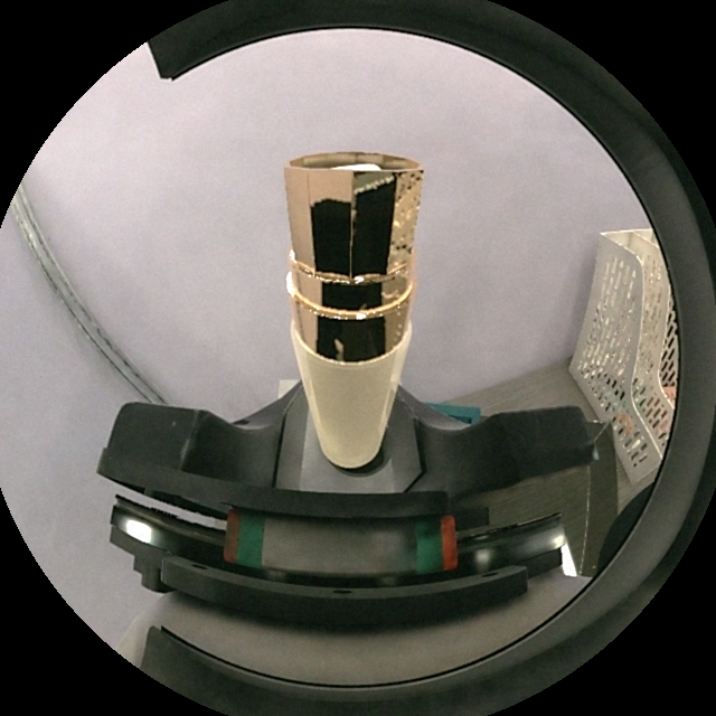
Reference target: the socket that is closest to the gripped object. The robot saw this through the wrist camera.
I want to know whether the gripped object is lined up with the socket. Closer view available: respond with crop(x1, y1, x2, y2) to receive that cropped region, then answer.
crop(160, 230, 480, 550)
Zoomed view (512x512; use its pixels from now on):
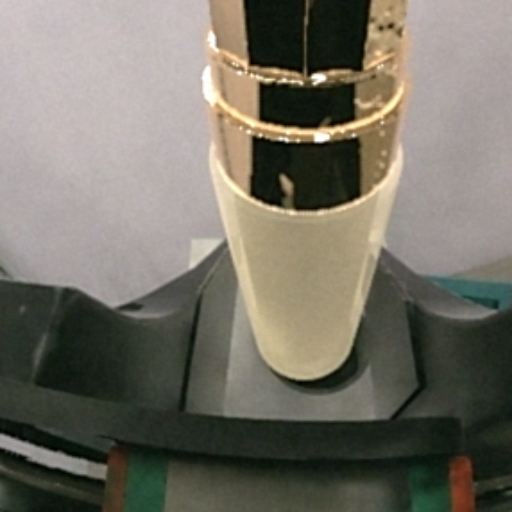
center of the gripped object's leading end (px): (304, 334)
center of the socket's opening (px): (318, 341)
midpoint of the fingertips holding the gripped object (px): (306, 232)
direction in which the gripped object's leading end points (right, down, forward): [-0.03, 0.62, 0.78]
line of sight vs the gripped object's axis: 21°
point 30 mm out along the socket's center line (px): (320, 315)
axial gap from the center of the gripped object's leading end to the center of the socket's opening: 0.3 mm
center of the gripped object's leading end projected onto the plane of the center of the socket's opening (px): (304, 334)
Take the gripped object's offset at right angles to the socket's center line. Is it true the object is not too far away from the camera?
No
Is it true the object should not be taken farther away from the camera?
Yes
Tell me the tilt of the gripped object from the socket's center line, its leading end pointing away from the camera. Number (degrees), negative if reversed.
-1
